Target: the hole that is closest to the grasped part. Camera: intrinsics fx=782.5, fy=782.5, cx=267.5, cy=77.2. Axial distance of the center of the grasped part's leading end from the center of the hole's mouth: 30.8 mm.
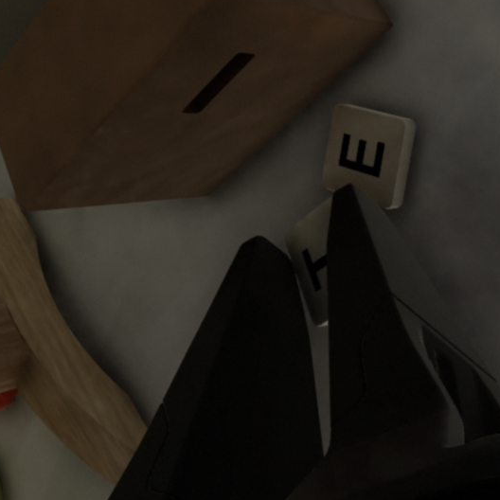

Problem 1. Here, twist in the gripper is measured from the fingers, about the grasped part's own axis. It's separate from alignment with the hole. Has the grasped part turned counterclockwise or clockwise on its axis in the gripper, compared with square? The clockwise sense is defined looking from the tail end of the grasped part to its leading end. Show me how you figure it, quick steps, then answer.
Across its leading end, its midline runs from (308, 212) to (325, 210)
Square in the fingers, that would run from (310, 210) to (323, 212)
So it's rolled about 18° counterclockwise
=> Counterclockwise
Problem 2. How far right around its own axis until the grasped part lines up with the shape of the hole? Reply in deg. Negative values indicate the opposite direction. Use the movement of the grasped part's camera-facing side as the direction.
9
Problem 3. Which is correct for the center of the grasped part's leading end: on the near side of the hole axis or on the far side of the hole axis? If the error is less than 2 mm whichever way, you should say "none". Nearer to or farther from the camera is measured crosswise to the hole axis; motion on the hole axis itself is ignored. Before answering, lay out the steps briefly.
Leading end at (317, 211), hole at (217, 84)
Gap along the axis ≈ 30.8 mm
Pushed straight in, it lands at (249, 82)
Its miss has a component of 13.4 px to the far side
Scale that way ≈ 2.19 px/mm
Offset = 13.4 / 2.19 = 6.1 mm
=> Far side
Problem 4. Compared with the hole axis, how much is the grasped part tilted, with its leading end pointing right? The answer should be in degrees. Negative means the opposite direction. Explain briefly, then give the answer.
Leading end at (317, 211)
10 mm back along its center line: (335, 260)
If it were straight, that would be at (341, 258)
The difference has a component of 6.6 px left
At about 5.41 px/mm, that's 6.6 / 5.41 = 1.2 mm
Its tail end leans asin(1.2 / 10) = 7° that way, so its leading end points right
=> 7
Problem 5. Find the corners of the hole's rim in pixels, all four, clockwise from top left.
(237, 52), (256, 54), (198, 113), (179, 113)
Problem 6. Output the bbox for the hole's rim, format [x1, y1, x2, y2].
[179, 52, 256, 113]
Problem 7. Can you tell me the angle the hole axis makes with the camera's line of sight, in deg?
63 deg
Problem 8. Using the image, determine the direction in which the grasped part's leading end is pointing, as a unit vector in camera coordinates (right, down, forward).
[-0.31, -0.84, 0.45]
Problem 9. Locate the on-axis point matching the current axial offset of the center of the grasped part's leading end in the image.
(284, 218)
